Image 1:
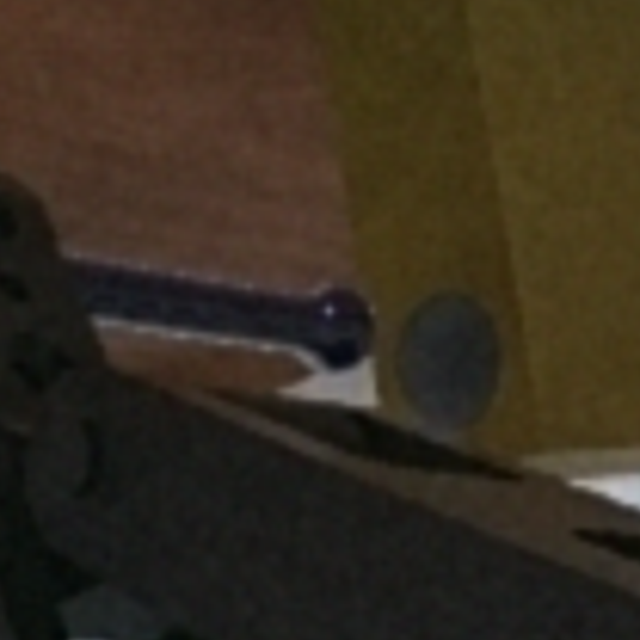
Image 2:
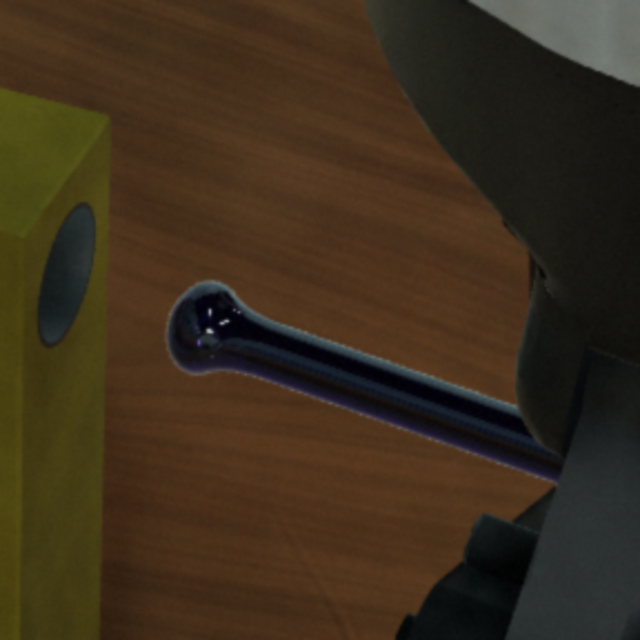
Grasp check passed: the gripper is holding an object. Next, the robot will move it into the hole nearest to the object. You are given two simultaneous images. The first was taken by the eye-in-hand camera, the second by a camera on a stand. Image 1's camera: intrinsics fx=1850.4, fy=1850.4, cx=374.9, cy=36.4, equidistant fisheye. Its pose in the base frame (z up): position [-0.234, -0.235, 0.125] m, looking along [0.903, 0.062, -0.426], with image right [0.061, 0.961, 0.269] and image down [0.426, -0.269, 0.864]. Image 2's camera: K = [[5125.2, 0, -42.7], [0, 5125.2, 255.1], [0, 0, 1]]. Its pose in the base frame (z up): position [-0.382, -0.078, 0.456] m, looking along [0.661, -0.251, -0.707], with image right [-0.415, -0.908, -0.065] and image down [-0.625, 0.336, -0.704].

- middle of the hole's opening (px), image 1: [447, 362]
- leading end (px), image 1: [359, 332]
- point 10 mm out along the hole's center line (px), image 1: [387, 361]
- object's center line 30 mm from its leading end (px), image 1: [153, 300]
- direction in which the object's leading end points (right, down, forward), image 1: [0.67, 0.22, 0.71]
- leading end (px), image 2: [171, 316]
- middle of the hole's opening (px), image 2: [66, 275]
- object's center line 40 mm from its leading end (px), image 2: [523, 440]
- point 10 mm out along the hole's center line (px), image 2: [154, 298]
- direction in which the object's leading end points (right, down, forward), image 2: [-0.90, -0.32, 0.30]
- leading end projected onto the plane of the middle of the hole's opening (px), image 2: [75, 290]
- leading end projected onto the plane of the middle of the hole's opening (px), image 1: [425, 334]
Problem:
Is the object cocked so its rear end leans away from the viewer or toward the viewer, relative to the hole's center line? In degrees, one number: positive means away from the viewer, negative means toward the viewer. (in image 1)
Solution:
-1
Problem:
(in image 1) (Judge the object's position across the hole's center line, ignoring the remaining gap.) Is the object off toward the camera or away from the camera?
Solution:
away from the camera
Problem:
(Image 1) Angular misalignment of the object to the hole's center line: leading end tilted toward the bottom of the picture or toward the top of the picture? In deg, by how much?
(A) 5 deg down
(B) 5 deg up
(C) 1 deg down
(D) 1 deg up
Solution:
A
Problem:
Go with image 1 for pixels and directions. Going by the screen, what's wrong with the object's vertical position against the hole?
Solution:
It's high
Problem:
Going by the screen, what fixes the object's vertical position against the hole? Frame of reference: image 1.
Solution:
Bring it lower
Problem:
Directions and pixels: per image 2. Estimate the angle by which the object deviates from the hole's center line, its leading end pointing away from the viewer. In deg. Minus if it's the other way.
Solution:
-1
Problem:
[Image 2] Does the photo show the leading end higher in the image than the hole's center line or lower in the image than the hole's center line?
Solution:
lower
